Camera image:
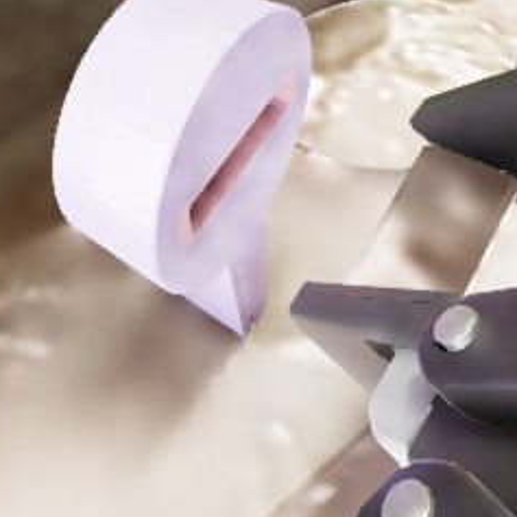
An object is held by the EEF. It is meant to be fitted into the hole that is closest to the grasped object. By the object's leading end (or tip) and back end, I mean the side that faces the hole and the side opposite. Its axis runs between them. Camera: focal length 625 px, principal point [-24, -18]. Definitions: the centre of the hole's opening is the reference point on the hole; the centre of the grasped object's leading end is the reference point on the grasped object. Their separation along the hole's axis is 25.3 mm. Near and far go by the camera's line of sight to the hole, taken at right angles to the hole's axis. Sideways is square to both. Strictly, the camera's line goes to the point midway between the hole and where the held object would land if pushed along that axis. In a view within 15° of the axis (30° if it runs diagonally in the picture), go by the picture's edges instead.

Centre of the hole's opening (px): [242, 153]
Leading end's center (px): [379, 230]
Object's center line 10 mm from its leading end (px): [444, 264]
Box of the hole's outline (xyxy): [188, 75, 288, 237]
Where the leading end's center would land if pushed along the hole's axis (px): [243, 165]
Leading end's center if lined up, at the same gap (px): [380, 217]
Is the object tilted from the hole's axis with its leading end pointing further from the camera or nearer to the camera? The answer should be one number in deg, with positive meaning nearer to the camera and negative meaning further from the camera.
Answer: -1
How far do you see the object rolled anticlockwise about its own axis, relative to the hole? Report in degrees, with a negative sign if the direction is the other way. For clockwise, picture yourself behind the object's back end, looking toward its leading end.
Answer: 9
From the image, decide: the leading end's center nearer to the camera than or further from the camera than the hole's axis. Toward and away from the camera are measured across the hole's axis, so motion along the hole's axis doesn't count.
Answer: Further
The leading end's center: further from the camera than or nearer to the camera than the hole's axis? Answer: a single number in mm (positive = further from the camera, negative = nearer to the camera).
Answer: 2.9
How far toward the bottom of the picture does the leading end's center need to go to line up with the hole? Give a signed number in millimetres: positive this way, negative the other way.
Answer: -2.2
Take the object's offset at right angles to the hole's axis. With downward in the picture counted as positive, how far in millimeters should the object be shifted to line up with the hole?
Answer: -2.2 mm
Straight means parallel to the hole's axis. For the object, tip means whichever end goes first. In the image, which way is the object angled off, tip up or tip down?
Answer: Tip up
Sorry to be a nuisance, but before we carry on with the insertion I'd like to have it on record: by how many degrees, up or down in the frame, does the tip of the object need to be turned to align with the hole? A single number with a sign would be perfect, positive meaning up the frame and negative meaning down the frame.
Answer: -2°
